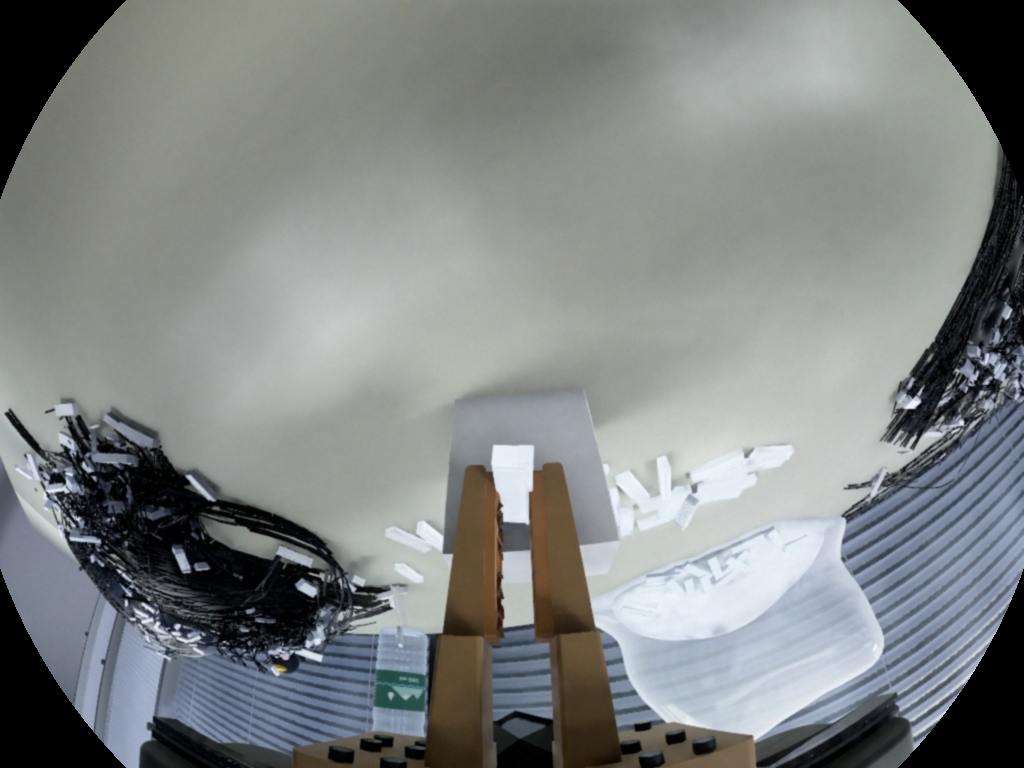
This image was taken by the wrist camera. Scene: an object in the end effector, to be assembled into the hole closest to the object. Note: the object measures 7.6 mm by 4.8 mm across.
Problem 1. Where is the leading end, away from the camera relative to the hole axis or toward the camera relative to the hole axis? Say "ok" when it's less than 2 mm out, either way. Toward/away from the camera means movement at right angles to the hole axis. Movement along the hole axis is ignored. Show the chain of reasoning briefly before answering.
Leading end at (516, 515), hole at (510, 518)
Gap along the axis ≈ 7.7 mm
Pushed straight in, it lands at (518, 528)
Its miss has a component of 10.9 px toward the camera
Scale that way ≈ 3.19 px/mm
Offset = 10.9 / 3.19 = 3.4 mm
So: toward

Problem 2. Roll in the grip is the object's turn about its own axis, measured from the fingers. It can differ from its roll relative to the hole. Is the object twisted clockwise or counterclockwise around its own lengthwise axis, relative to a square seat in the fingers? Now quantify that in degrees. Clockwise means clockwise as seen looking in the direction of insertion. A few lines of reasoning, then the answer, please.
Across its leading end, its midline runs from (501, 514) to (531, 516)
Square in the fingers, that would run from (501, 515) to (531, 514)
So it's rolled about 5° clockwise
So: clockwise, 5 degrees

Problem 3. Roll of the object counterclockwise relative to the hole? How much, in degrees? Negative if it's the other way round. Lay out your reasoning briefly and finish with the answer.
Across its leading end, its midline runs from (501, 514) to (531, 516)
Matched to the hole, that would run from (501, 516) to (531, 514)
So it's rolled about 7° clockwise
So: -7

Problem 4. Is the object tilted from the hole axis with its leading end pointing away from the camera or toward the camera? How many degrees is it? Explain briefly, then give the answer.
If it were straight, the object would be seen about 29° from end-on
It's seen about 21° from end-on
Its tail end leans 29 - 21 = 8° toward the camera, so its leading end points away from the camera
So: away, 8 degrees

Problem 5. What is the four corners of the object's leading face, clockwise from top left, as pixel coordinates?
(502, 506), (532, 507), (531, 524), (500, 523)

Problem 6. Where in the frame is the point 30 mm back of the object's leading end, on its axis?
(512, 458)

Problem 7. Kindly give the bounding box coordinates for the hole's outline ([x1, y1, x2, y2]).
[492, 506, 528, 531]

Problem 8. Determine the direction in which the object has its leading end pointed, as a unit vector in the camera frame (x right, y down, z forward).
[0.03, 0.65, 0.76]

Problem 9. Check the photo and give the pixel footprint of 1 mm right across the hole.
3.6

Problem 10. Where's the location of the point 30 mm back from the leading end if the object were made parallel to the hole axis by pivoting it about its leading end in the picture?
(507, 440)

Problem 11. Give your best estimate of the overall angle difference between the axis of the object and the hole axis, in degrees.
8 degrees
